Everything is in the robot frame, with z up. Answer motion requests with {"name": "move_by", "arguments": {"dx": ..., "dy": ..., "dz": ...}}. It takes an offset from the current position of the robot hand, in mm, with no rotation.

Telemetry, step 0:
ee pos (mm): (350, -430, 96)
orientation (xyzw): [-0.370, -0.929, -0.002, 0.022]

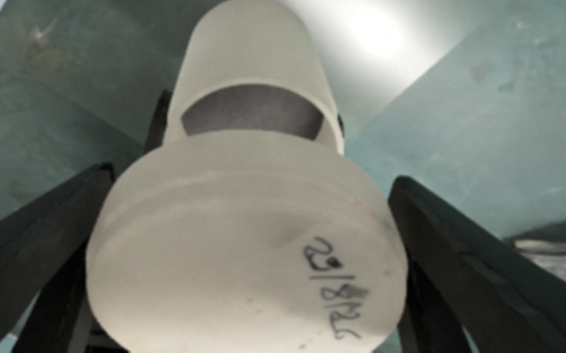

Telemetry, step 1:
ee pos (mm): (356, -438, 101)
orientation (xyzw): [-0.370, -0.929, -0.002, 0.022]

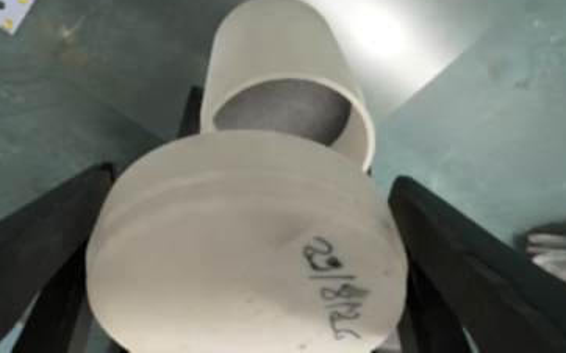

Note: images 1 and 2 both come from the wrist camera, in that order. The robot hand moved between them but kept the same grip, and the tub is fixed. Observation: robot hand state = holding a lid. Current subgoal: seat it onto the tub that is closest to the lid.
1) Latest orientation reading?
[-0.370, -0.929, -0.002, 0.022]

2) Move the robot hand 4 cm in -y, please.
{"name": "move_by", "arguments": {"dx": 0, "dy": -40, "dz": 0}}

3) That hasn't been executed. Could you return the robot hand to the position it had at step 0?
{"name": "move_by", "arguments": {"dx": -6, "dy": 8, "dz": -5}}
